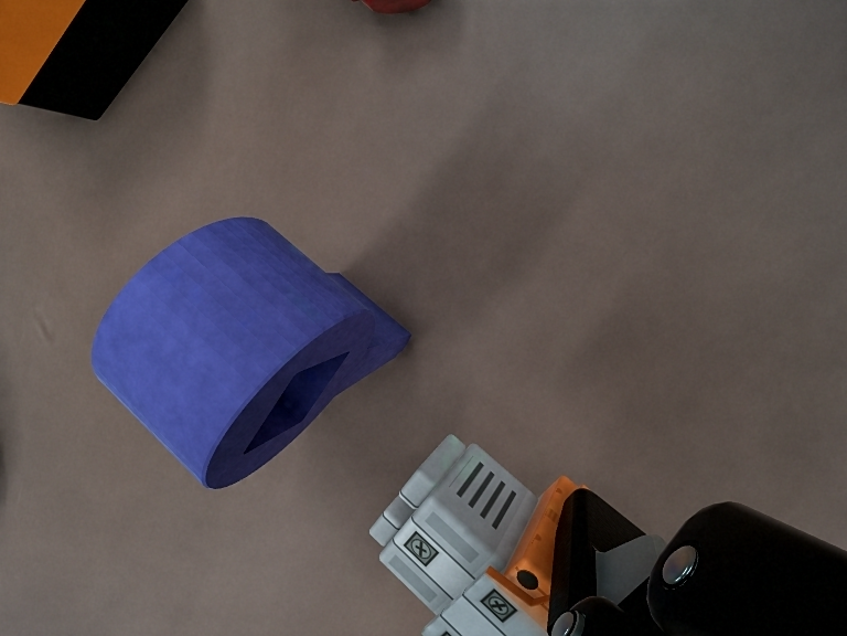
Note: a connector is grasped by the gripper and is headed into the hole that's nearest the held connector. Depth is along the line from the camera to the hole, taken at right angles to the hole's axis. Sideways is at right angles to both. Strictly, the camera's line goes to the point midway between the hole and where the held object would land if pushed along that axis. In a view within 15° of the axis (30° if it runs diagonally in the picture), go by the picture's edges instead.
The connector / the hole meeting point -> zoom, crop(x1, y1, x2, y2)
crop(100, 156, 580, 636)
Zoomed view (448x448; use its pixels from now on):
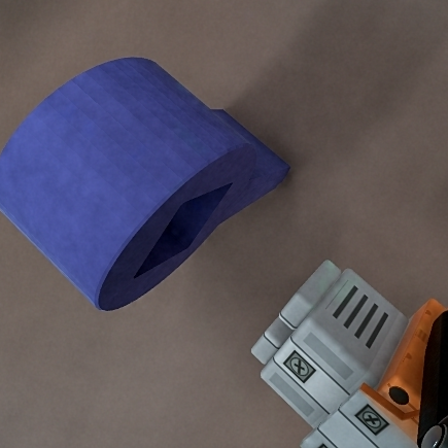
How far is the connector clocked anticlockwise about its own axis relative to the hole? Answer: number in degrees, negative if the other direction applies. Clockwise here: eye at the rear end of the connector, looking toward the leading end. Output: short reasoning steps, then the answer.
Across its leading end, its midline runs from (266, 331) to (312, 273)
Matched to the hole, that would run from (262, 336) to (316, 269)
So it's rolled about 12° anticlockwise
So: +12
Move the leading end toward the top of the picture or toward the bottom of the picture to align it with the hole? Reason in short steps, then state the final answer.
Leading end at (288, 304), hole at (185, 228)
Gap along the axis ≈ 29.5 mm
Pushed straight in, it lands at (194, 217)
Its miss has a component of 13.3 px toward the top of the picture
Scale that way ≈ 4.4 px/mm
Offset = 13.3 / 4.4 = 3.0 mm
So: down
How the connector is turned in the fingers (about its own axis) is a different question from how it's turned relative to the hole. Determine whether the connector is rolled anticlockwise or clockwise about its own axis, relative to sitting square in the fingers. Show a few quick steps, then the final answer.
Across its leading end, its midline runs from (266, 331) to (312, 273)
Square in the fingers, that would run from (261, 336) to (316, 269)
So it's rolled about 12° anticlockwise
So: anticlockwise
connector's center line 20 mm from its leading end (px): (358, 368)
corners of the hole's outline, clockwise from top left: (182, 203), (233, 181), (188, 247), (131, 280)
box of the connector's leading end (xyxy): [248, 256, 328, 352]
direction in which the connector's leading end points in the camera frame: [-0.75, -0.63, 0.20]
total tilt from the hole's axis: 1°
